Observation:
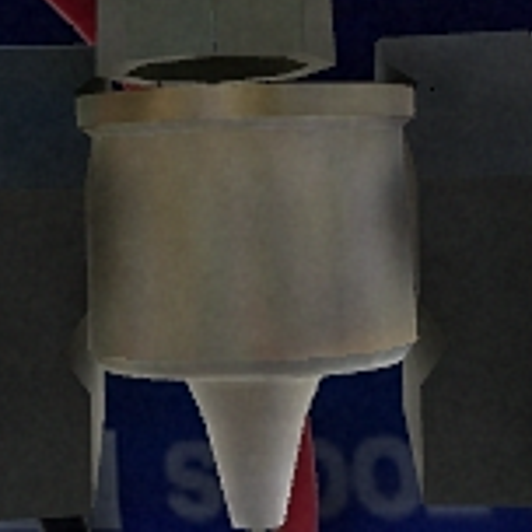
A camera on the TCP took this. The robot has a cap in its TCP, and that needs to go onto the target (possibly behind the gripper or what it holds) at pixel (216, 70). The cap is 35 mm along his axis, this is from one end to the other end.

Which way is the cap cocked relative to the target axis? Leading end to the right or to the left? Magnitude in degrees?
1 deg right
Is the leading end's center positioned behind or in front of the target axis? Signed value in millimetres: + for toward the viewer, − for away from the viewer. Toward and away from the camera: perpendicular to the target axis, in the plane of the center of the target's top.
-1.9
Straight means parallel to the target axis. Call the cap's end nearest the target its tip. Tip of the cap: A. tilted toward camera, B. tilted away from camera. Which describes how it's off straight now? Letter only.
A
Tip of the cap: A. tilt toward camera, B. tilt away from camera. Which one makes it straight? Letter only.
B
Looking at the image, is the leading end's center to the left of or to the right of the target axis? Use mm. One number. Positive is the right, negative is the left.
+1.6
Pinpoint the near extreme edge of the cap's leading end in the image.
(245, 84)
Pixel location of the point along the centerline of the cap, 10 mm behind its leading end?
(251, 302)
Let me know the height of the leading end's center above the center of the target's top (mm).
1.1
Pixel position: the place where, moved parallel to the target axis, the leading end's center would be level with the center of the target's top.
(243, 73)
